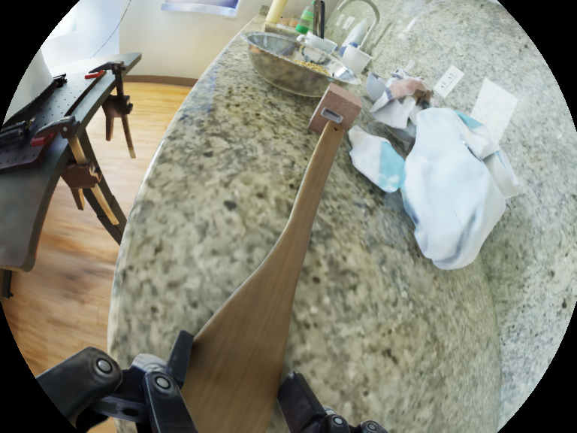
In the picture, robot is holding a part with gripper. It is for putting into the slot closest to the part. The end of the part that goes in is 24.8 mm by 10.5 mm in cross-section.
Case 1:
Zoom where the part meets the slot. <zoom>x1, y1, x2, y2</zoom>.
<zoom>300, 80, 400, 180</zoom>
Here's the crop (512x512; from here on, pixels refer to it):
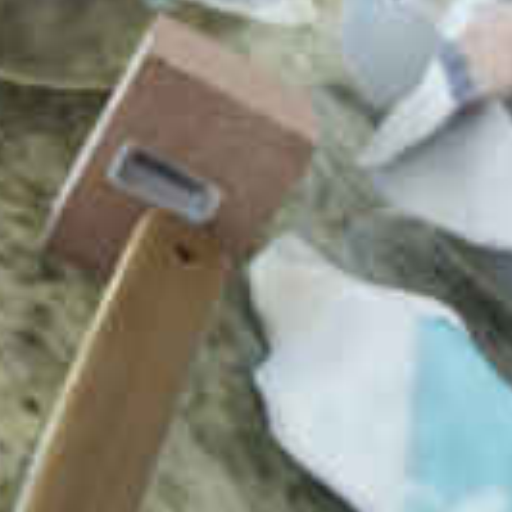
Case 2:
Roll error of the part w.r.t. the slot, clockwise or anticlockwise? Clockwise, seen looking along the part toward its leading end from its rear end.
clockwise
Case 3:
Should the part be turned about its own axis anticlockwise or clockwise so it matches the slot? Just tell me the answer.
anticlockwise
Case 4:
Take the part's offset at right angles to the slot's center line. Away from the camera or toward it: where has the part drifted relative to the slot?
Away from it
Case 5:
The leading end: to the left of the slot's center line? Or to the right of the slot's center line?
right
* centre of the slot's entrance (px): [164, 184]
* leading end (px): [186, 235]
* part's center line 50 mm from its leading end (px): [150, 331]
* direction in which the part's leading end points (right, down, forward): [0.34, -0.75, 0.57]
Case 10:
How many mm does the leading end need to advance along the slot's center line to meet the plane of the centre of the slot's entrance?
Can't tell exactly from this far: roughly 0 to 22 mm. A closer look would settle it.
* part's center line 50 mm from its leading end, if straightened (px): [172, 333]
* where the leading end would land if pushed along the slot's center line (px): [188, 221]
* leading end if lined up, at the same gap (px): [162, 197]
